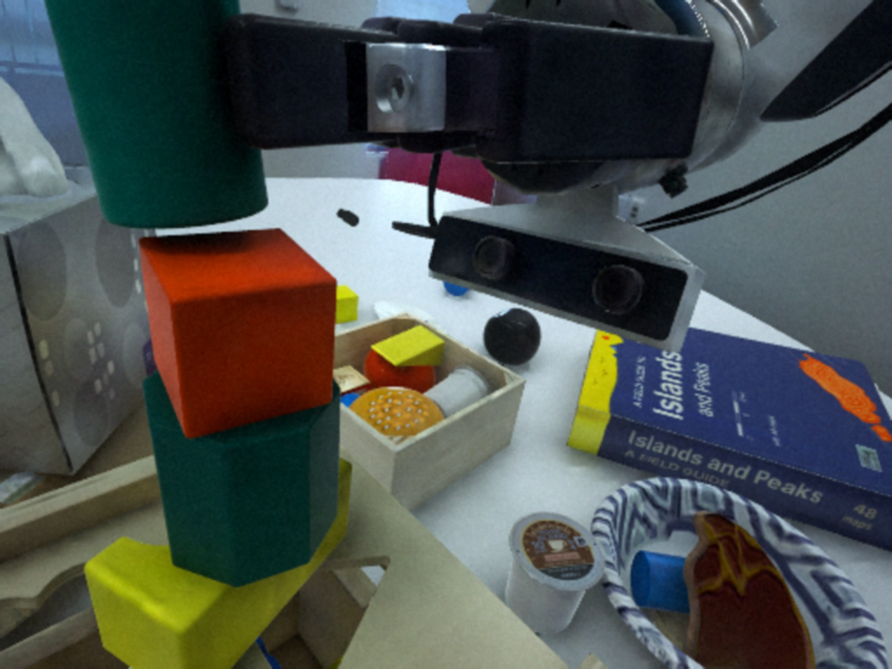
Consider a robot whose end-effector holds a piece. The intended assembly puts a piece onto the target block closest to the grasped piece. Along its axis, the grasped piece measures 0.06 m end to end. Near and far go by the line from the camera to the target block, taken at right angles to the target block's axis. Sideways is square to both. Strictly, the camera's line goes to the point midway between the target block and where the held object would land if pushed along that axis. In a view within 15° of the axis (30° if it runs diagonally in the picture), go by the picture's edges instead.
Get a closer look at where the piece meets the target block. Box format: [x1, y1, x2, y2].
[60, 0, 480, 420]
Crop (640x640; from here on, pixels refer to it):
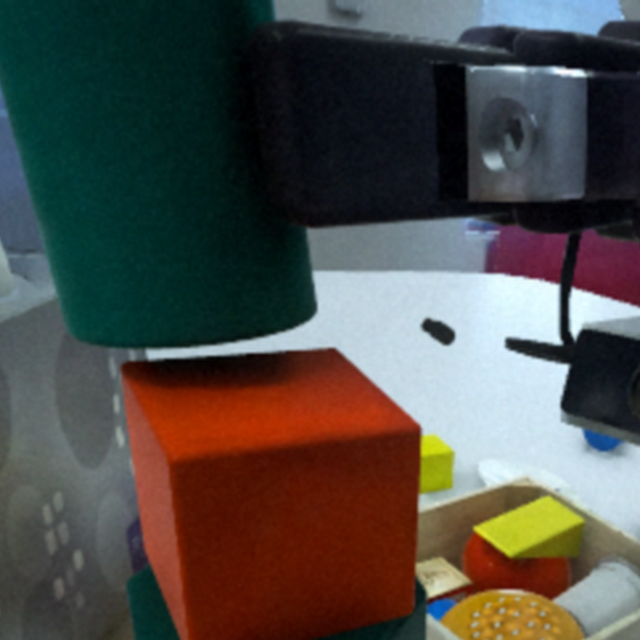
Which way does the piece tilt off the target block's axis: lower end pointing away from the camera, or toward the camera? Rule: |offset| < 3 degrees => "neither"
Toward
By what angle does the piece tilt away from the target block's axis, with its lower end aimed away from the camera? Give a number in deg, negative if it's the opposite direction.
-6
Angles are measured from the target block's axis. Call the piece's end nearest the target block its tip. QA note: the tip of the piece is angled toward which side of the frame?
Right
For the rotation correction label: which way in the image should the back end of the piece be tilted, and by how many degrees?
Right, 7°
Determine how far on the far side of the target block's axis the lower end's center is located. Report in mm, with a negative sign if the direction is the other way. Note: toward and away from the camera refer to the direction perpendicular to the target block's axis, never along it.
15
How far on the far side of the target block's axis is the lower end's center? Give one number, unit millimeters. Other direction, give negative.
15
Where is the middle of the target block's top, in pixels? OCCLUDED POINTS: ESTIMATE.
x=267, y=390
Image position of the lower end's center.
x=200, y=323
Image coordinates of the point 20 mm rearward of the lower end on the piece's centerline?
x=166, y=160
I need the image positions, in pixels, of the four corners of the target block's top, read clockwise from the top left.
x=115, y=357, x=336, y=344, x=426, y=423, x=168, y=455
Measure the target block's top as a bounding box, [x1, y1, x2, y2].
[115, 344, 426, 455]
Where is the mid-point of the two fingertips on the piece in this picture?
x=197, y=125
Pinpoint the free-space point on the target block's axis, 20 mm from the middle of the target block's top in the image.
x=260, y=223
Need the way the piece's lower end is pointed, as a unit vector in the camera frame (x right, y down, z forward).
[0.01, 0.90, 0.43]
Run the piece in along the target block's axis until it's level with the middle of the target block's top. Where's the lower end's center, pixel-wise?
x=202, y=348
